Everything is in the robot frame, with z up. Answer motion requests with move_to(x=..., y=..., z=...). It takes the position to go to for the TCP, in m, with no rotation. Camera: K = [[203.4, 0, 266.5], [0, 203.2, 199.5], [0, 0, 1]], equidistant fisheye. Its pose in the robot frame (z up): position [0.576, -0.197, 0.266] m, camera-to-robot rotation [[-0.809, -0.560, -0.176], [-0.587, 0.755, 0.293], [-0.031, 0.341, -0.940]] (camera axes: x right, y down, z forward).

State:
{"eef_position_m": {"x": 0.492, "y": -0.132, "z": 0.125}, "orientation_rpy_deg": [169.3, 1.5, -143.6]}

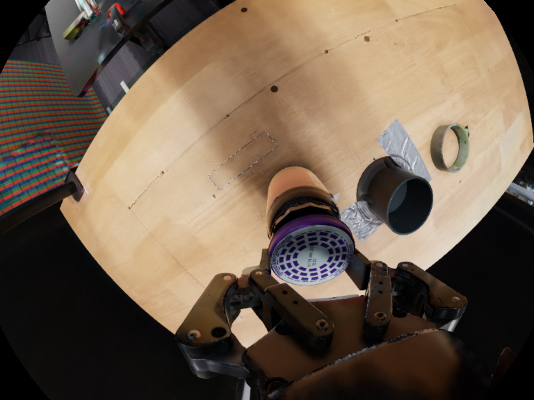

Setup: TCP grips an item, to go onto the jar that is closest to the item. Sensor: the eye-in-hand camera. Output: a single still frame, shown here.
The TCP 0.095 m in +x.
move_to(x=0.587, y=-0.132, z=0.125)

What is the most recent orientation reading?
[169.3, 1.5, -143.6]

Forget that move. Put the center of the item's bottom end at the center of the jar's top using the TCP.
move_to(x=0.495, y=-0.135, z=0.118)
